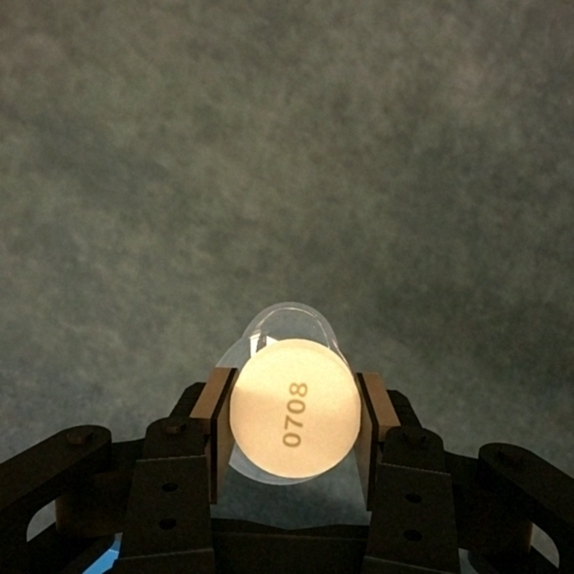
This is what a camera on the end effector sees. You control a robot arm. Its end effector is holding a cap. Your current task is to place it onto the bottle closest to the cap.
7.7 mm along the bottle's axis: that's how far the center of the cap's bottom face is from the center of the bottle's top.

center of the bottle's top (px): (276, 438)
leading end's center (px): (295, 397)
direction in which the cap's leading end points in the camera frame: [0.03, -0.07, 1.00]
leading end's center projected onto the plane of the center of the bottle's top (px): (295, 390)
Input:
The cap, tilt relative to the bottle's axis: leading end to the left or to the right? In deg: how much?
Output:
left, 0.4 deg
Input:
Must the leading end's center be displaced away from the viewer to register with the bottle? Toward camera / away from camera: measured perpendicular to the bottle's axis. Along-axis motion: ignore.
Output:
yes
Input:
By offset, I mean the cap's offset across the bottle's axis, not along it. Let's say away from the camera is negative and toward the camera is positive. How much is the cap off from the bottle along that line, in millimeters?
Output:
+15.7 mm
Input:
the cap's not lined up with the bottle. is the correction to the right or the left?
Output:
to the left
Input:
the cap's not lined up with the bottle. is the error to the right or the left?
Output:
to the right
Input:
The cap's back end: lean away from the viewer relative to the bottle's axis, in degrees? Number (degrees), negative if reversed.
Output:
+1.2
